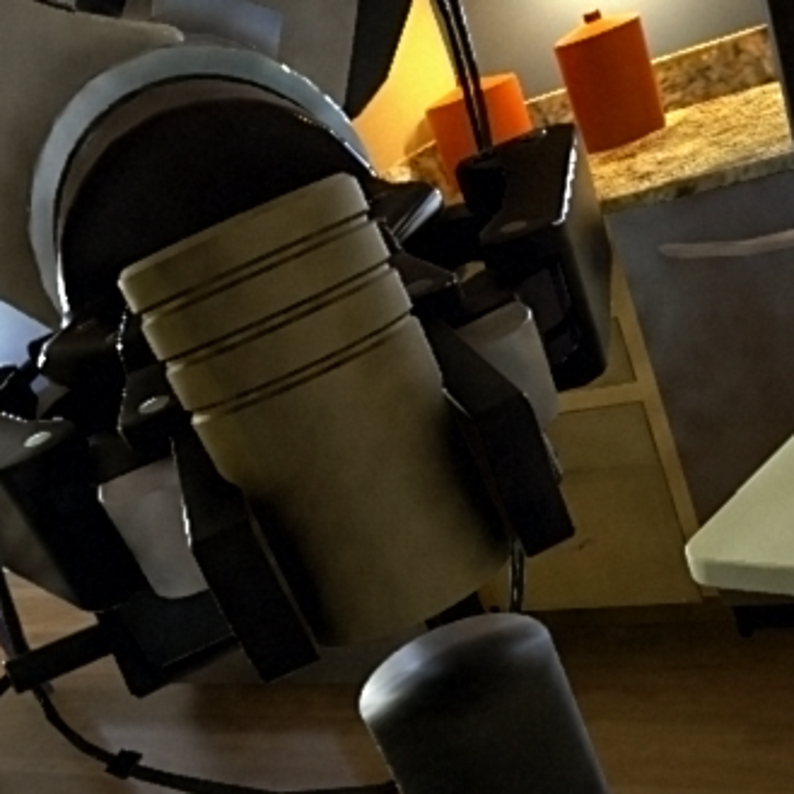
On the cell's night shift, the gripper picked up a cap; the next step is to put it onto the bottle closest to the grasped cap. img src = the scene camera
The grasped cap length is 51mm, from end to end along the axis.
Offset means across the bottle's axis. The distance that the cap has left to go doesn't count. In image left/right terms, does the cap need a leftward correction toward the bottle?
No
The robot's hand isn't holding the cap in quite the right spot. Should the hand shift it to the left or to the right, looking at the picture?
It should shift it to the right.
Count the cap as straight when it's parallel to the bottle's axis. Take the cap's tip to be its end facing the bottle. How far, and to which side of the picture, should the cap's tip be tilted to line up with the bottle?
2° to the left
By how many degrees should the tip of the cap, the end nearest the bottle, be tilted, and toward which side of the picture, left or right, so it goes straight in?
2° to the left
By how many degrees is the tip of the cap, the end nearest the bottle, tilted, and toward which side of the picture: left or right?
2° to the right
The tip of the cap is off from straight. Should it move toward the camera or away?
away
